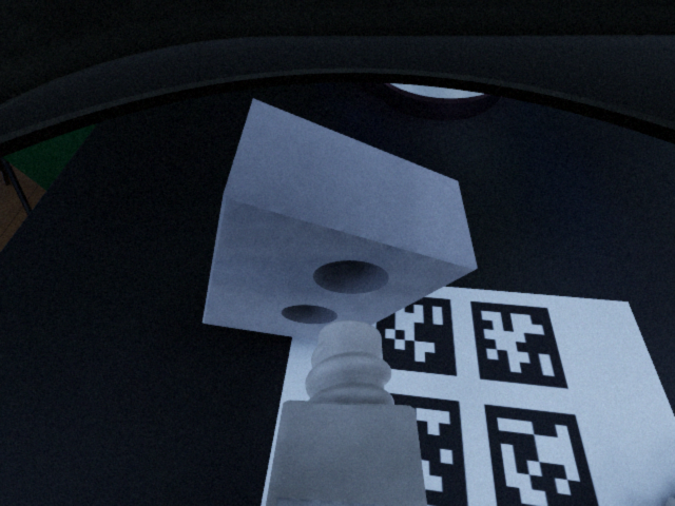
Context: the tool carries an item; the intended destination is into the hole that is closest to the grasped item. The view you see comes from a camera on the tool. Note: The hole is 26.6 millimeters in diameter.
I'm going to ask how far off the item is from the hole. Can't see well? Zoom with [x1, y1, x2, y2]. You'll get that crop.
[150, 126, 530, 506]
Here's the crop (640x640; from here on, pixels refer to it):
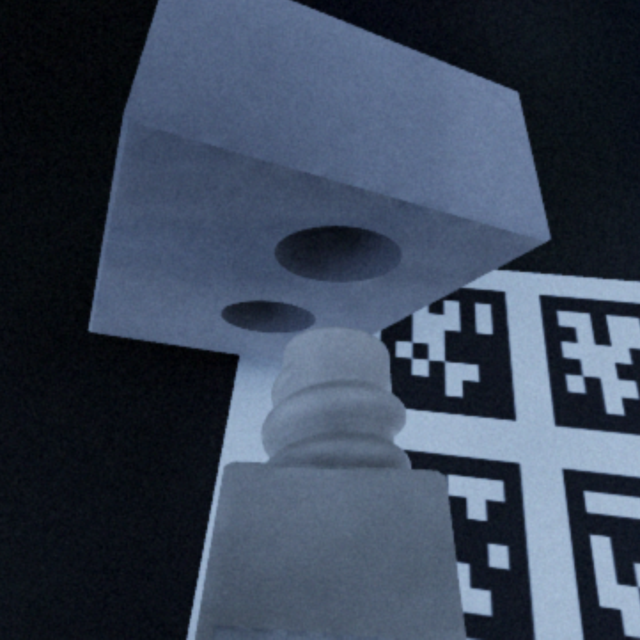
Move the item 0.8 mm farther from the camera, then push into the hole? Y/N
No. That move goes the wrong way. Swing the item's back end 15° farther from the camera, pivoting on its leading end. Move the item 0.8 mm closer to the camera. Then slide it straight in.
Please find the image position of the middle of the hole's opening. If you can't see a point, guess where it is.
x=337, y=257
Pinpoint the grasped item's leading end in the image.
x=336, y=354
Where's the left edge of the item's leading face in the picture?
x=284, y=352
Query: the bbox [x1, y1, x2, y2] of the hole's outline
[275, 225, 401, 282]
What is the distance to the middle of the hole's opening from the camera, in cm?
10.7 cm
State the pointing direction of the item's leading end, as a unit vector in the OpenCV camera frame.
[0.05, -0.70, 0.72]
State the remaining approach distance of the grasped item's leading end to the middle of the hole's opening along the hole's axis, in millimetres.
20.1 mm
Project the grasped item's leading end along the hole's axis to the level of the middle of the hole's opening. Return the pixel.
x=338, y=258
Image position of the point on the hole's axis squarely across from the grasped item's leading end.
x=335, y=352
